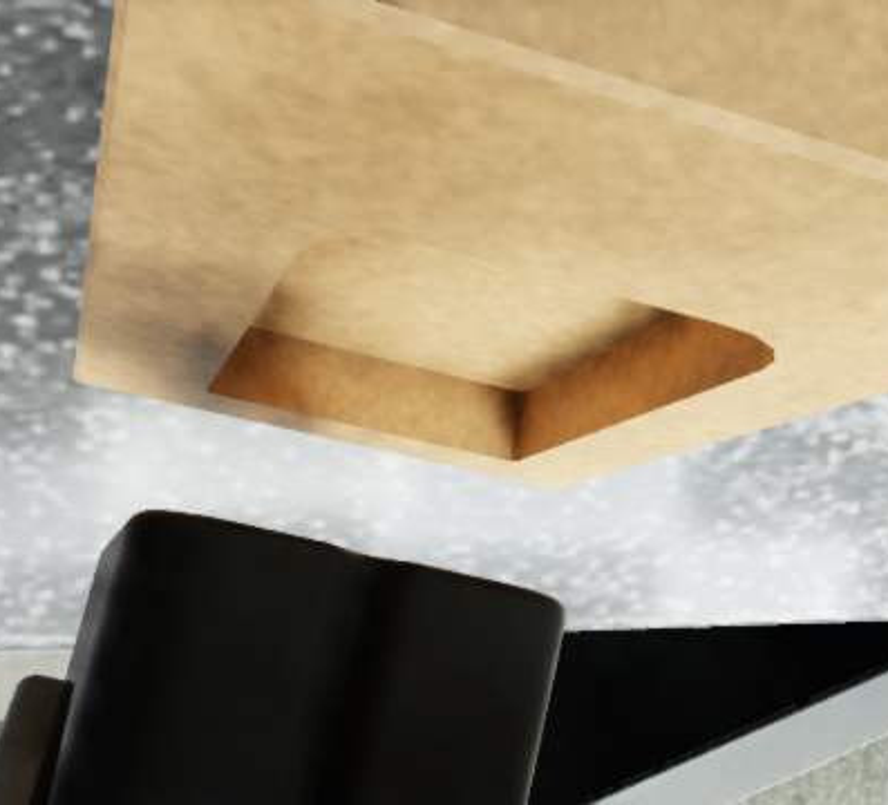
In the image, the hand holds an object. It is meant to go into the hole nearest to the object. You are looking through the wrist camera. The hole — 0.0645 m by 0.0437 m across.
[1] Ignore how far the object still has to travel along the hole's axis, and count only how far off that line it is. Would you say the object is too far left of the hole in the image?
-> Yes

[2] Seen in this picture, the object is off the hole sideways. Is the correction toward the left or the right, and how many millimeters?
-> Toward the right, 12 mm

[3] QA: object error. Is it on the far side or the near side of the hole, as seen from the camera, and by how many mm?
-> Far side, 11 mm

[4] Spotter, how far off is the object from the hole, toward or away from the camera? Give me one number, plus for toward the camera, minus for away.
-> -11 mm
